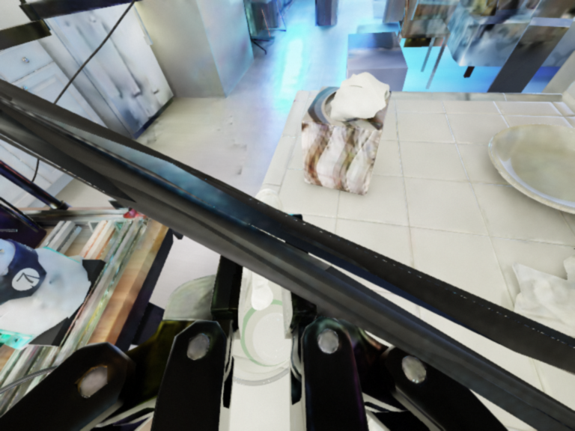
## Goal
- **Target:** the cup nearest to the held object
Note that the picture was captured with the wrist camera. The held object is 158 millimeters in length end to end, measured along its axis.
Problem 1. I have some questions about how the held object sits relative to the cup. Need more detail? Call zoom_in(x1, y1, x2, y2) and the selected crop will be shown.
zoom_in(140, 170, 400, 430)
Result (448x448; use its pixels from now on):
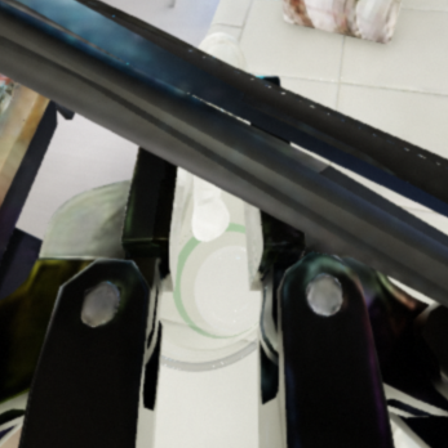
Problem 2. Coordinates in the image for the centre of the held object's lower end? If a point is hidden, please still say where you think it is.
(203, 240)
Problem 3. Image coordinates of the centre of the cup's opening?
(203, 251)
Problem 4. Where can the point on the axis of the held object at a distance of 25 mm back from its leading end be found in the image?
(204, 227)
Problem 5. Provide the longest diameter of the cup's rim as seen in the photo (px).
200
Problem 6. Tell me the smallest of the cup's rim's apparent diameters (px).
175
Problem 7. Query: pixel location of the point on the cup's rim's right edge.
(294, 249)
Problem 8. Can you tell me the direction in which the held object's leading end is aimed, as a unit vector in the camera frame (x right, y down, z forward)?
[-0.13, 0.56, 0.82]
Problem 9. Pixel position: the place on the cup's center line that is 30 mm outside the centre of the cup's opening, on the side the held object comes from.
(189, 235)
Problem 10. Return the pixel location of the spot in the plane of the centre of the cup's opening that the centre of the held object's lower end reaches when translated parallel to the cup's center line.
(203, 240)
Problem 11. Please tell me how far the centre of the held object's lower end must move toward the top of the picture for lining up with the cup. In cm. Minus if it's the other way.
-0.5
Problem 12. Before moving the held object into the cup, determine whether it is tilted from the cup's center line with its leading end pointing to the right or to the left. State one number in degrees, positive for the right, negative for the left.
-12
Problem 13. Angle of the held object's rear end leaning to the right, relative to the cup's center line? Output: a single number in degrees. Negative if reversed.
12
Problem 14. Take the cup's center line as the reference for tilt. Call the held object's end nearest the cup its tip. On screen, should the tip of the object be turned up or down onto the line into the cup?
down
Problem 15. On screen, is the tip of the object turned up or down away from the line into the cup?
up
